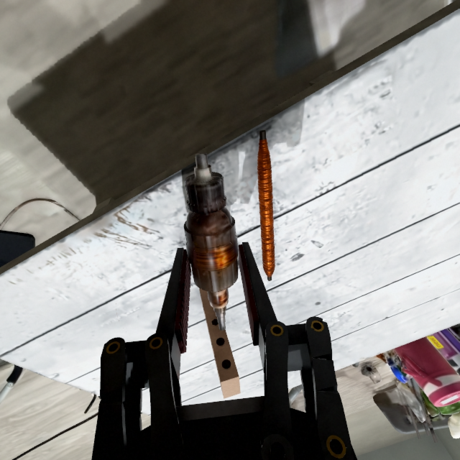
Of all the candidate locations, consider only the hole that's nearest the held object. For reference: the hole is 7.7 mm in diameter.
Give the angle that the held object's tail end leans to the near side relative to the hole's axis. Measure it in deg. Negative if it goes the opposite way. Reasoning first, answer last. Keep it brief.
If it were straight, the held object would be seen about 33° from end-on
It's seen about 39° from end-on
Its tail end leans 39 - 33 = 6° to the far side, so its leading end points to the near side
=> -6
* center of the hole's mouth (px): [220, 341]
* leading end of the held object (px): [222, 328]
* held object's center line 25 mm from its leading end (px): [219, 308]
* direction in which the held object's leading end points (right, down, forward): [0.07, 0.86, 0.50]
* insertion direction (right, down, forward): [0.06, 0.81, 0.59]
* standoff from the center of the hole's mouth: 14.4 mm
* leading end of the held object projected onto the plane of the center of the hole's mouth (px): [223, 337]
